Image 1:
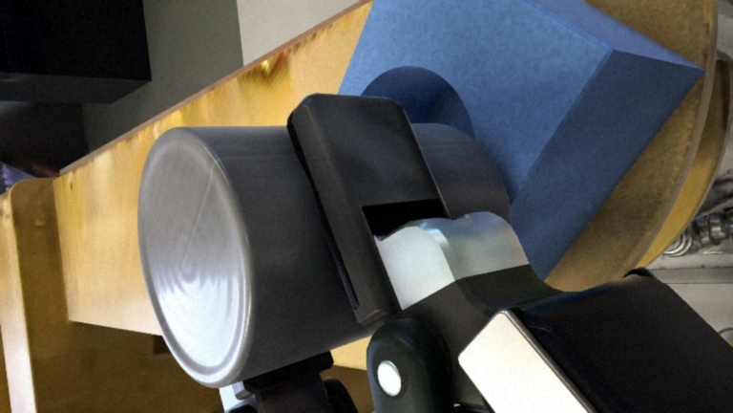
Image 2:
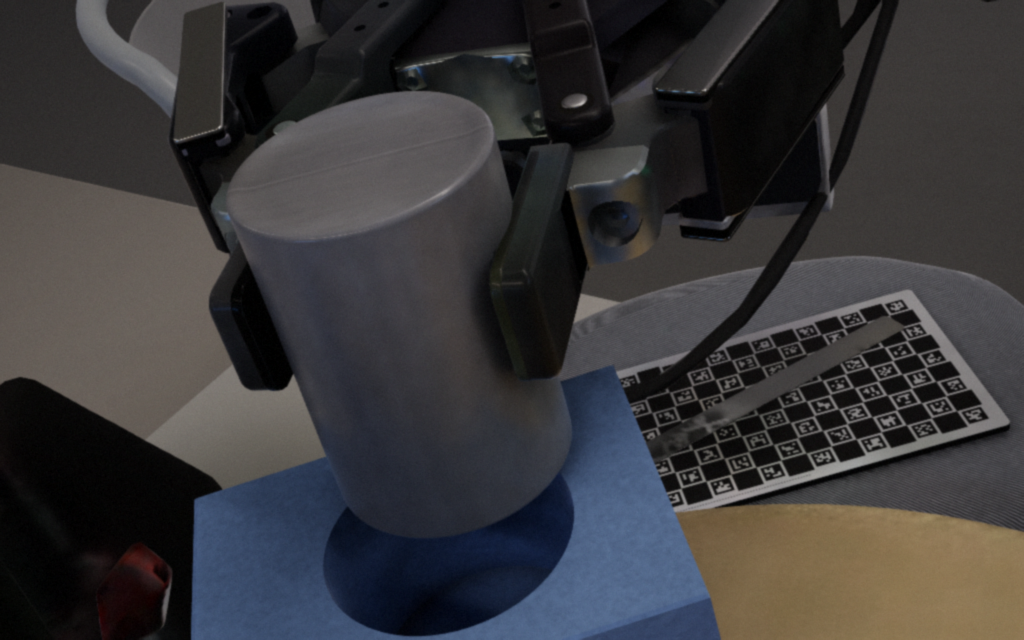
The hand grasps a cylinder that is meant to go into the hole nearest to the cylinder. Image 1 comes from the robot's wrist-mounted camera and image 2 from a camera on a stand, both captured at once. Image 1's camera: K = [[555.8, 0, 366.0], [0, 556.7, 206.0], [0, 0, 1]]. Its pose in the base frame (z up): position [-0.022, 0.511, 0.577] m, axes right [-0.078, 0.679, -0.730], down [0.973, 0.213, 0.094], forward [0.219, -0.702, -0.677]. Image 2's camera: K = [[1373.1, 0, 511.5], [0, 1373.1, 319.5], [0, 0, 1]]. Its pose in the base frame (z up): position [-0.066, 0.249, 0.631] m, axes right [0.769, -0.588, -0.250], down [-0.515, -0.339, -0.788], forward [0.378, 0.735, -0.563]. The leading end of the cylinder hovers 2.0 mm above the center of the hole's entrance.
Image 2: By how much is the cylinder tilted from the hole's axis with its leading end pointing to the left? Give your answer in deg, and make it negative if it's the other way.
1.3
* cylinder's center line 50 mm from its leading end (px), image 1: (250, 247)
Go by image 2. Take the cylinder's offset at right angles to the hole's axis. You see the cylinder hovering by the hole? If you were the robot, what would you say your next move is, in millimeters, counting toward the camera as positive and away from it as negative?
+17 mm
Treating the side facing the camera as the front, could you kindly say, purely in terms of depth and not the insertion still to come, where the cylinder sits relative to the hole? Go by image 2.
Behind it
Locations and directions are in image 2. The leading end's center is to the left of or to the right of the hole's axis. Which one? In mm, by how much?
right, 6 mm
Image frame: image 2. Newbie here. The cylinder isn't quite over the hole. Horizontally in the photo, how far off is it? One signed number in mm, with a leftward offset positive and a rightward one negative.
-6 mm
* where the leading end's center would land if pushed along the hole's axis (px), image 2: (458, 460)
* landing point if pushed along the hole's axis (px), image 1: (439, 213)
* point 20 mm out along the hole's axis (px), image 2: (413, 446)
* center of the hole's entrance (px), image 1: (403, 155)
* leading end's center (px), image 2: (455, 452)
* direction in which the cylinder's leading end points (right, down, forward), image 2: [0.23, 0.79, 0.57]
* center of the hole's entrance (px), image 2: (447, 532)
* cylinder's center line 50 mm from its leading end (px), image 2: (377, 222)
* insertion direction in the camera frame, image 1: [0.73, -0.09, 0.68]
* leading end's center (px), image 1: (434, 214)
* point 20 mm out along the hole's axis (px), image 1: (343, 158)
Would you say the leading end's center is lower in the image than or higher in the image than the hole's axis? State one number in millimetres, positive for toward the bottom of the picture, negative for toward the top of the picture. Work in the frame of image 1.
15
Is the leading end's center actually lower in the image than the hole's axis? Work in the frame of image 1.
yes
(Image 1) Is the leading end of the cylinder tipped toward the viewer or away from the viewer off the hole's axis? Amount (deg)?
toward, 1.2 degrees
